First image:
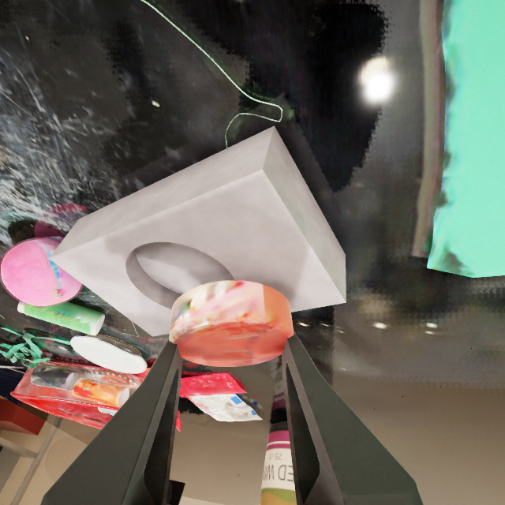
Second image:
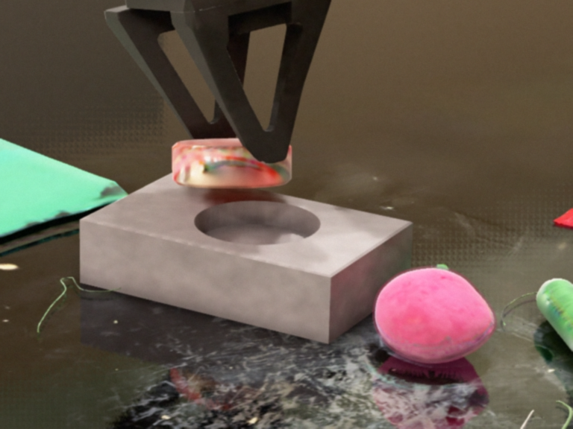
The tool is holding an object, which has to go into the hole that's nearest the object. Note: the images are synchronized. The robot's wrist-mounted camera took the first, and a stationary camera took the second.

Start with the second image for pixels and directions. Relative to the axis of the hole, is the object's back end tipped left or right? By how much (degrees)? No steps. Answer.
1° left
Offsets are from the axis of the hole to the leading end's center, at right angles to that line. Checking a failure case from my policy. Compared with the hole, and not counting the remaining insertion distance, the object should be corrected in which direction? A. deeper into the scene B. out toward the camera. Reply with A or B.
B
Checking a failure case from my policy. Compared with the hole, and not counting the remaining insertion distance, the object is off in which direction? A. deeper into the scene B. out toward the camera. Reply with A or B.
A
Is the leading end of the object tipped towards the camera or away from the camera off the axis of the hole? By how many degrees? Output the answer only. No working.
14° towards
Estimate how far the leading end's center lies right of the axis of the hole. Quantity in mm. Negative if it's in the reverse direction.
-11.4
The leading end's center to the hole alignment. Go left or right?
right
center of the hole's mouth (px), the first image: (181, 282)
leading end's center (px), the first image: (231, 308)
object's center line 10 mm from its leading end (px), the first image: (232, 329)
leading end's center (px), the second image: (231, 183)
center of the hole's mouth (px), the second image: (257, 222)
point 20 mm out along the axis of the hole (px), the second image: (258, 178)
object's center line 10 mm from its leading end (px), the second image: (231, 160)
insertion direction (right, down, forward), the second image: [-0.03, 0.94, 0.34]
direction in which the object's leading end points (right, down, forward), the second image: [0.00, 0.99, 0.11]
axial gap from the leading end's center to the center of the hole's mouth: 9.3 mm
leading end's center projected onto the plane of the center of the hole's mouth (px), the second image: (231, 203)
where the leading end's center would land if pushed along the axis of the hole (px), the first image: (235, 292)
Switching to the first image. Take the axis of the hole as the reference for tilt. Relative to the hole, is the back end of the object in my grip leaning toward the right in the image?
Yes
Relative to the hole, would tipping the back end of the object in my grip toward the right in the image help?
No
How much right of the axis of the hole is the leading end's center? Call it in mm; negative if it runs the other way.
+25.5
